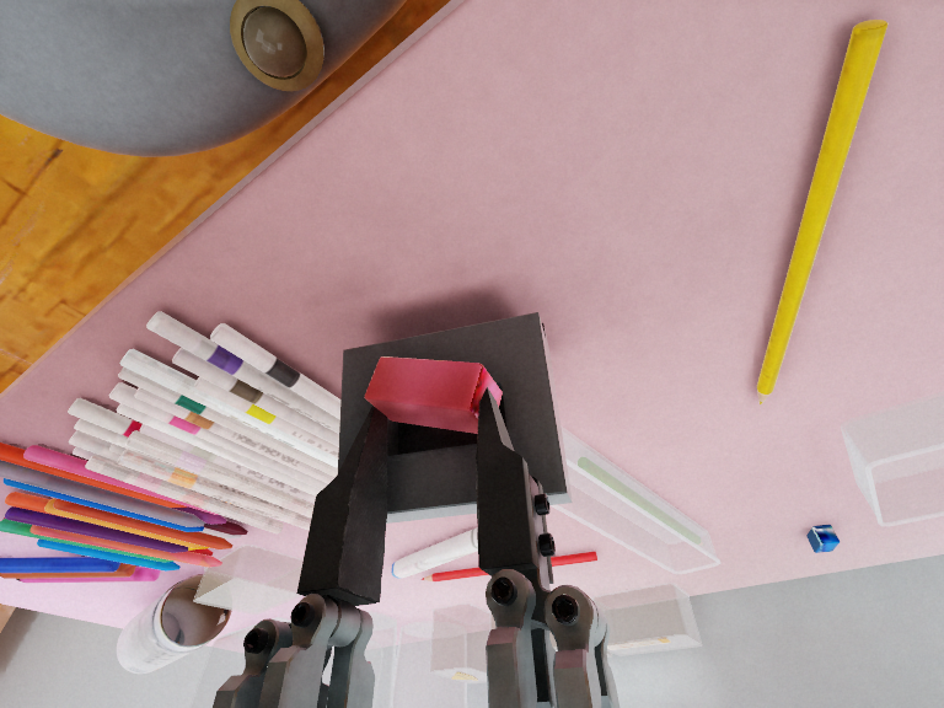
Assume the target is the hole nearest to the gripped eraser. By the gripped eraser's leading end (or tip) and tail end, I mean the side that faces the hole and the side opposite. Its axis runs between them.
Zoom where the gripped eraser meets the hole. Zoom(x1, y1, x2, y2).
zoom(350, 310, 570, 530)
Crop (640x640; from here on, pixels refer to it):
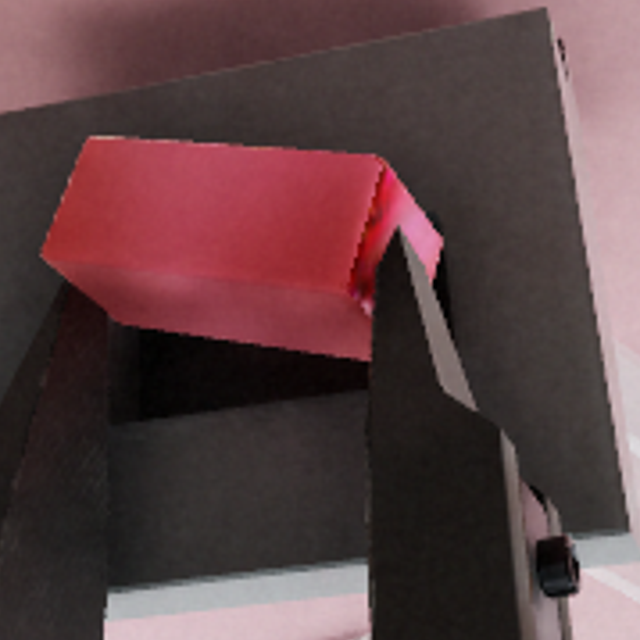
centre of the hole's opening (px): [270, 318]
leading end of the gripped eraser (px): [277, 285]
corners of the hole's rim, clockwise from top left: [101, 266], [440, 209], [458, 376], [100, 427]
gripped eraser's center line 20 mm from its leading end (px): [200, 207]
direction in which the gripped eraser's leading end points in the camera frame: [0.37, 0.50, 0.78]
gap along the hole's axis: 7 mm
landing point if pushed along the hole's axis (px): [293, 301]
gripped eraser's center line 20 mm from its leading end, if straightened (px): [220, 229]

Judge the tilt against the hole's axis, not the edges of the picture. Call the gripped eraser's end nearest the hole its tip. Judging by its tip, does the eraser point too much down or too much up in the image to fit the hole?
down

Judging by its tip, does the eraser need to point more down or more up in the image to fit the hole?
up

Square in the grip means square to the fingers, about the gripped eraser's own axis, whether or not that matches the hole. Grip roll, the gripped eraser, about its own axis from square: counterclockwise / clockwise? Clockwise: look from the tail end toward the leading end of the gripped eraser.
clockwise

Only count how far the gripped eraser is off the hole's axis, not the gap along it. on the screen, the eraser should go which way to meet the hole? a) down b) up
a

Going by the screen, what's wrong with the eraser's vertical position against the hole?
It's high

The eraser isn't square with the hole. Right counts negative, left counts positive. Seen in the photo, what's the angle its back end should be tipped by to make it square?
-7°

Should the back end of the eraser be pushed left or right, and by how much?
Right, 7°

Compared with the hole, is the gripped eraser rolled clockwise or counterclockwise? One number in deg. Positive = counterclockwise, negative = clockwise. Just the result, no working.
-19
